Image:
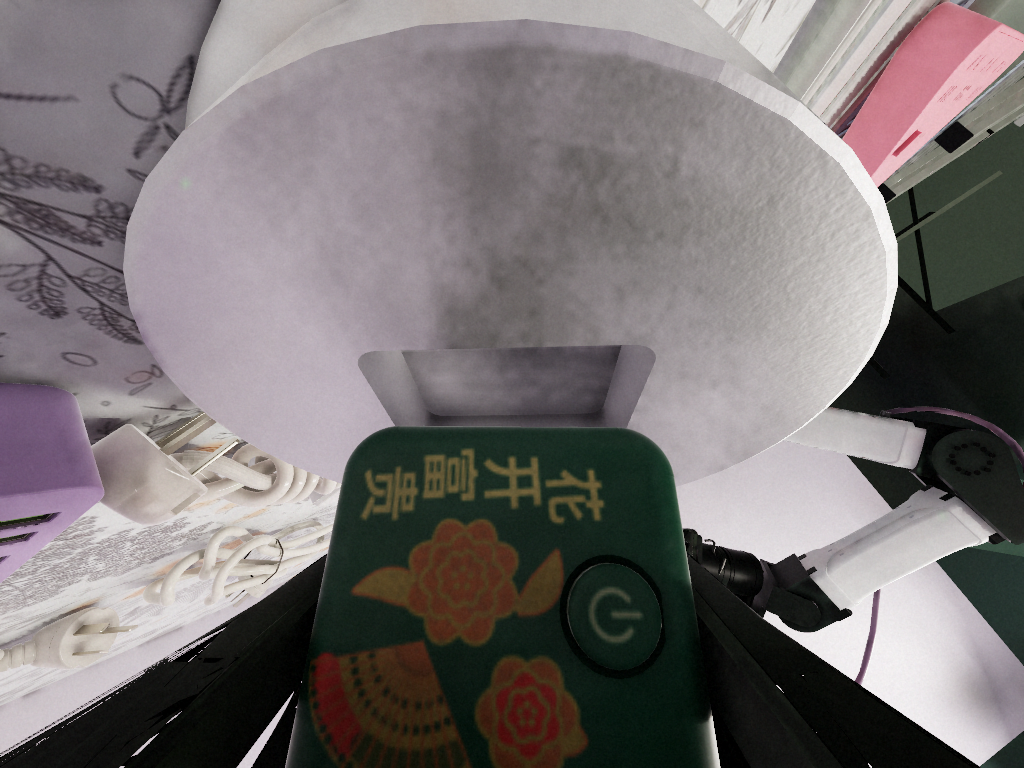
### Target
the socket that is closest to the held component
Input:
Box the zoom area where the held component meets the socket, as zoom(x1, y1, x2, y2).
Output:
zoom(150, 178, 740, 768)
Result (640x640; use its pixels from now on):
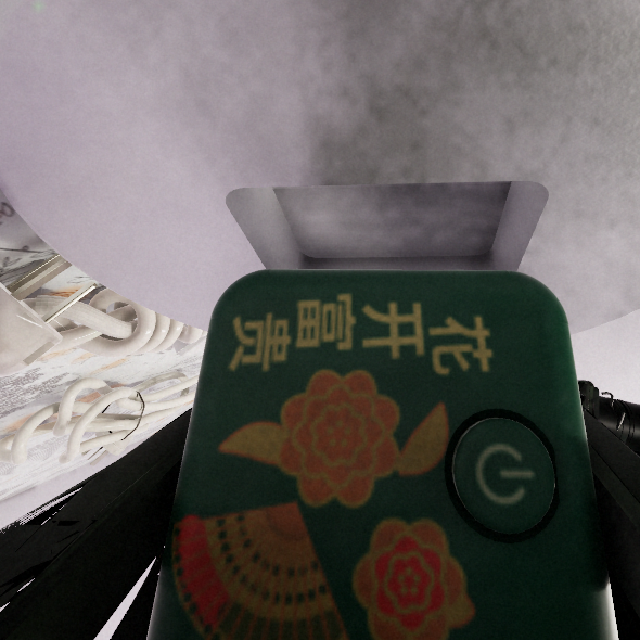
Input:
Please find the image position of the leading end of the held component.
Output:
[392, 303]
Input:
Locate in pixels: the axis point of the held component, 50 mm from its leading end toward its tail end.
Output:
[387, 590]
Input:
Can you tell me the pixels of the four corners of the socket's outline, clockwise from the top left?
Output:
[215, 188], [556, 180], [498, 314], [295, 316]
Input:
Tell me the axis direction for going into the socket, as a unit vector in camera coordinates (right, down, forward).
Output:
[0.01, -0.82, 0.57]
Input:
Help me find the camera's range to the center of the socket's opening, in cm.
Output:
9.7 cm
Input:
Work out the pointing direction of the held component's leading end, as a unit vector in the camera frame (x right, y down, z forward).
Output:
[0.02, -0.91, 0.42]
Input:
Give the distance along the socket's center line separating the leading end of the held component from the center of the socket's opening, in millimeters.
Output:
8.7 mm
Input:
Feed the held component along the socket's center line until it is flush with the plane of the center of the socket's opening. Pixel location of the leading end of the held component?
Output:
[392, 268]
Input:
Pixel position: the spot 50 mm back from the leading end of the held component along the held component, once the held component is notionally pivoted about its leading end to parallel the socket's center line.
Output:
[390, 605]
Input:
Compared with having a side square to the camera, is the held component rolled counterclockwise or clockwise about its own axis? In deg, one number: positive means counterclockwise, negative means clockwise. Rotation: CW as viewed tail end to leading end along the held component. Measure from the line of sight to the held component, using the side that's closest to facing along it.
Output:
2
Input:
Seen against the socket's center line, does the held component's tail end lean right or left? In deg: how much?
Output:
left, 1 degree
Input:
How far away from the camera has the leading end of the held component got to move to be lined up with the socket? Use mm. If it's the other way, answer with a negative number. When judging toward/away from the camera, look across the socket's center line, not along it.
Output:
-1.2
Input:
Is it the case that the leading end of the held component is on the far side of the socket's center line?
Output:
yes
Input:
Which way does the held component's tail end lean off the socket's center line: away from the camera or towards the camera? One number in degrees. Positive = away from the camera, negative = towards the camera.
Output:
10
